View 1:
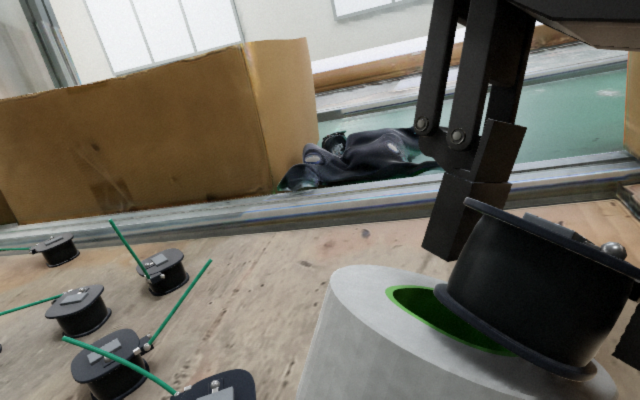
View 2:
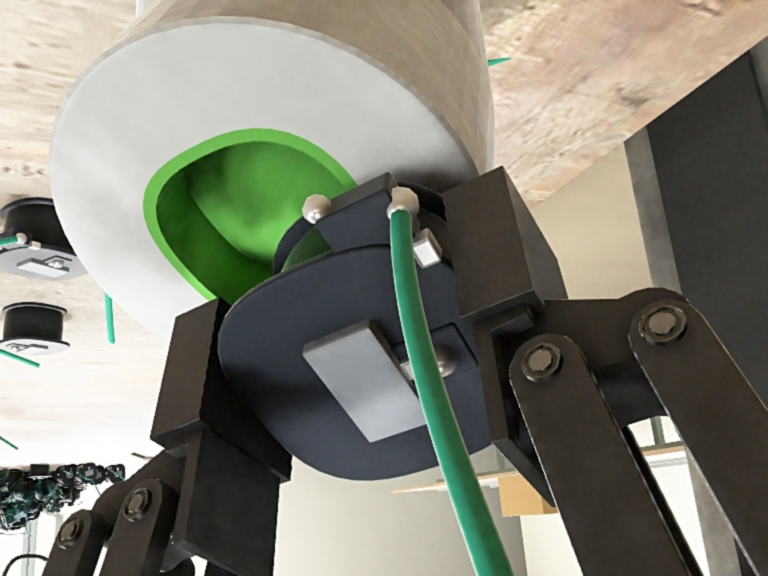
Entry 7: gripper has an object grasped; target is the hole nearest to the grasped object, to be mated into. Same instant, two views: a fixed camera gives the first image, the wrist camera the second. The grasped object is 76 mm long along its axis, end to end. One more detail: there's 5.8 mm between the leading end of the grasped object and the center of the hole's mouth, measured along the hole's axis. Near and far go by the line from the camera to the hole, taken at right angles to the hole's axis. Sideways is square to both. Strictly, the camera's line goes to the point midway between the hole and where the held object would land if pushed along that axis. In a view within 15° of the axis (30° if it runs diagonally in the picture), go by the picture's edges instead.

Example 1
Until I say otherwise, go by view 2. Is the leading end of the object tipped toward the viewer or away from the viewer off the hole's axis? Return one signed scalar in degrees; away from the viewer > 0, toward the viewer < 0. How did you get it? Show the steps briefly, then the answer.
Leading end at (386, 282)
30 mm back along its center line: (364, 428)
If it were straight, that would be at (354, 451)
The difference has a component of 22.3 px toward the viewer
At about 5.19 px/mm, that's 22.3 / 5.19 = 4.3 mm
Its tail end leans asin(4.3 / 30) = 8° that way, so its leading end points away from the viewer
Final answer: 8
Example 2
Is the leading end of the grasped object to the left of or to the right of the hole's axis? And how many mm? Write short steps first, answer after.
Leading end at (386, 282), hole at (267, 239)
Gap along the axis ≈ 5.8 mm
Pushed straight in, it lands at (391, 257)
Its miss has a component of 123.5 px to the right
Scale that way ≈ 6.48 px/mm
Offset = 123.5 / 6.48 = 19.1 mm
Final answer: Right, 19.1 mm
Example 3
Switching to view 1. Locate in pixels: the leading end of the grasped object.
(507, 329)
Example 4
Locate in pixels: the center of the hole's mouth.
(459, 315)
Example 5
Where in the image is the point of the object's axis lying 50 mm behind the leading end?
(628, 105)
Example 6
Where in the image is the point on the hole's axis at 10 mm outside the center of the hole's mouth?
(471, 279)
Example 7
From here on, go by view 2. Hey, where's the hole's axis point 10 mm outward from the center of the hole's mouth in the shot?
(250, 281)
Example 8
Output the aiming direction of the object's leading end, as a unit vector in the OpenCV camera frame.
[0.09, -0.56, 0.82]
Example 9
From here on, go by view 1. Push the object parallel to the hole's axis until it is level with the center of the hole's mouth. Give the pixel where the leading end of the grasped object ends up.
(499, 354)
